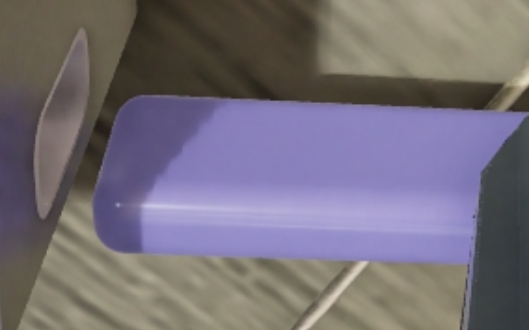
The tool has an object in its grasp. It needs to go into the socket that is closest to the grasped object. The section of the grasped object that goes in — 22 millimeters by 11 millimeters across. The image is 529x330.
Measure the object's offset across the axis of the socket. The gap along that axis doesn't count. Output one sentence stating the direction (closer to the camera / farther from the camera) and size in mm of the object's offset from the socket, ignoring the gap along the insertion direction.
The object is 13.0 mm farther from the camera.
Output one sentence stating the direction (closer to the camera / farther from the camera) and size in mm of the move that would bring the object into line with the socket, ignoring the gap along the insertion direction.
Move it 13.0 mm closer to the camera.
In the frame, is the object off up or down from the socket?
down
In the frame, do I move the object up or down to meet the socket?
up
